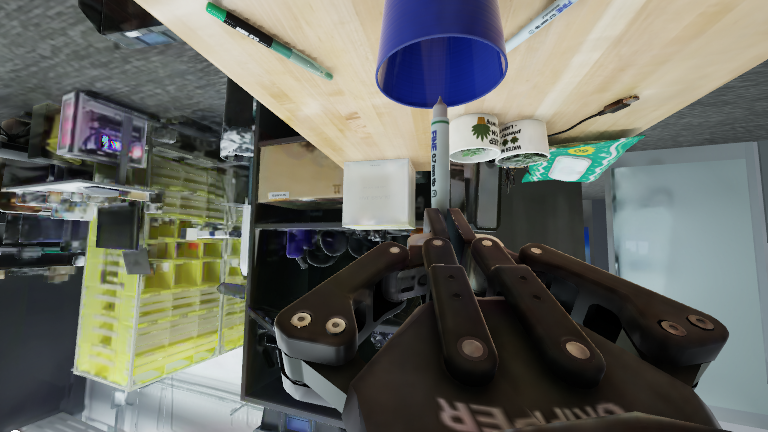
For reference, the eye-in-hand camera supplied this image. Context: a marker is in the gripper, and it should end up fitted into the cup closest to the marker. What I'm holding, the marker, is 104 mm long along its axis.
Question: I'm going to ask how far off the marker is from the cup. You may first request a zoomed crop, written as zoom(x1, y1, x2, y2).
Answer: zoom(320, 0, 600, 280)
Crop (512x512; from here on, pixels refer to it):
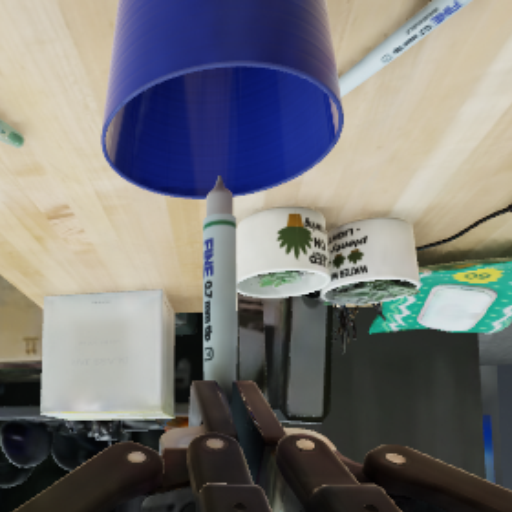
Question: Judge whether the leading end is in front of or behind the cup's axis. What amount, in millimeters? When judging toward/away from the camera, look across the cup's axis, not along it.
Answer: 11.6 mm in front
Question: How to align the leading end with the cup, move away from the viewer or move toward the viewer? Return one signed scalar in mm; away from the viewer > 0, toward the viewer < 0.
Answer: +11.6
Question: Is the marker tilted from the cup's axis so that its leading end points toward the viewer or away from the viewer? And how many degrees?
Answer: 0°
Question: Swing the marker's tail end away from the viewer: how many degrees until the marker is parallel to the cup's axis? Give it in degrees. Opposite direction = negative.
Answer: 0
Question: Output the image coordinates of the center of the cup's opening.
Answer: (217, 145)
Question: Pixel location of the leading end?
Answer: (219, 176)
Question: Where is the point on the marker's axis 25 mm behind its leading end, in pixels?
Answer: (219, 250)
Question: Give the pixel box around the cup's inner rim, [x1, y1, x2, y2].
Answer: [105, 66, 338, 197]
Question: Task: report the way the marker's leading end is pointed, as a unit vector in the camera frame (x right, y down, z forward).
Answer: [0.02, -0.99, 0.10]
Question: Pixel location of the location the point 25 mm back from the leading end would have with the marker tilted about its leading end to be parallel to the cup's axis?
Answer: (220, 250)
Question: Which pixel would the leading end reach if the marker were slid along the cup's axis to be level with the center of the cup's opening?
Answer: (219, 126)
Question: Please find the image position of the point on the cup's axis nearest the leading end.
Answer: (217, 192)
